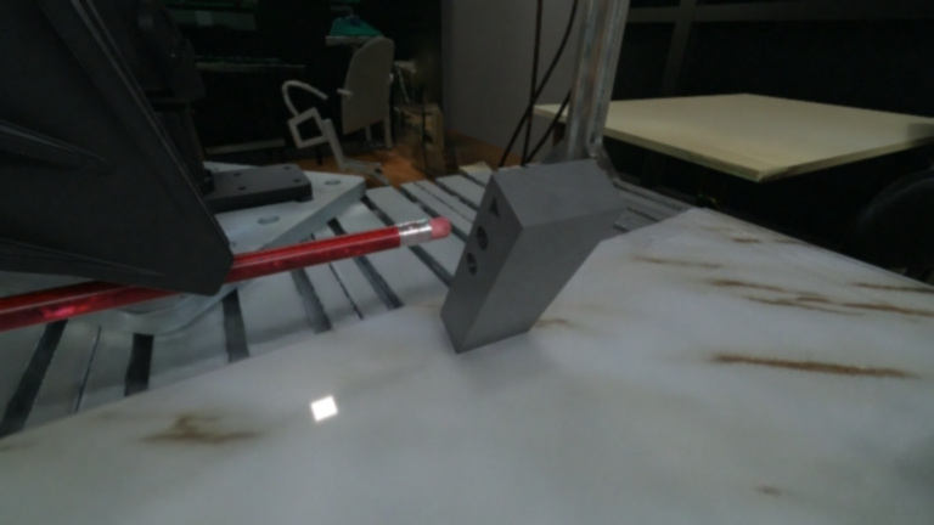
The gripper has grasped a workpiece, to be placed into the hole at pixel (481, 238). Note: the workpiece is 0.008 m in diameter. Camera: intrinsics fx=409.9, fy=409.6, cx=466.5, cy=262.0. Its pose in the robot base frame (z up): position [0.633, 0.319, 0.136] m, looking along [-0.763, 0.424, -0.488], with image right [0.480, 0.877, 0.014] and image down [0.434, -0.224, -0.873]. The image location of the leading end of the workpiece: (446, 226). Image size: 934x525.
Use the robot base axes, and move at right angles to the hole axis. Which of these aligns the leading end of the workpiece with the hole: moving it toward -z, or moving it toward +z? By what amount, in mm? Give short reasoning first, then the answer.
Move toward the bottom of the picture ≈ 6.5 mm, along [0.46, -0.02, -0.89]
Move away from the viewer ≈ -3.6 mm, along [-0.89, 0.04, -0.46]
z: 6.5 × -0.89 + -3.6 × -0.46 = -4.1 mm
=> -z, 4.1 mm
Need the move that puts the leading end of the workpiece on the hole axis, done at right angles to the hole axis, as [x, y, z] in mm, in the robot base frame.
[6.2, -0.3, -4.1]
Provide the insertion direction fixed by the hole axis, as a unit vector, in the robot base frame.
[0.04, 1.00, 0.00]
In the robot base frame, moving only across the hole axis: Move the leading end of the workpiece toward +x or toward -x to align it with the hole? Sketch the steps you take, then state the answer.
Move toward the bottom of the picture ≈ 6.5 mm, along [0.46, -0.02, -0.89]
Move away from the viewer ≈ -3.6 mm, along [-0.89, 0.04, -0.46]
x: 6.5 × 0.46 + -3.6 × -0.89 = 6.2 mm
=> +x
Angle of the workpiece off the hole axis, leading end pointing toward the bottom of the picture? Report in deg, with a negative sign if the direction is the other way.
-1
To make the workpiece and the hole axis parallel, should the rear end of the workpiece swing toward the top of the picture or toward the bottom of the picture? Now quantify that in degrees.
Up, 1 degree
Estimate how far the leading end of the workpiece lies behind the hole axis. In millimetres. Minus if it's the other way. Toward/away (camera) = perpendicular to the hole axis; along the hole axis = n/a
3.6
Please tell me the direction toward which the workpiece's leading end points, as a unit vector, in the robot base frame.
[-0.07, 1.00, -0.04]
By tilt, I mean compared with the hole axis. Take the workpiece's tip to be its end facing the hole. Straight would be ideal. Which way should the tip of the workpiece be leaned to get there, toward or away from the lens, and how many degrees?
Toward the lens, 7°
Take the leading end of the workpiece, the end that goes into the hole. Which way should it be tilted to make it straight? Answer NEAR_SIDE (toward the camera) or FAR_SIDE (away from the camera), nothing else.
NEAR_SIDE
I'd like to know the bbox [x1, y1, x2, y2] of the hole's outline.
[476, 226, 487, 250]
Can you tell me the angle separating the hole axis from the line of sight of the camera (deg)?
64 degrees
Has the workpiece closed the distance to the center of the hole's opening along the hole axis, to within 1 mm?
No
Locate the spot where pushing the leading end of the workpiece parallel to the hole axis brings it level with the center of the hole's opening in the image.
(474, 221)
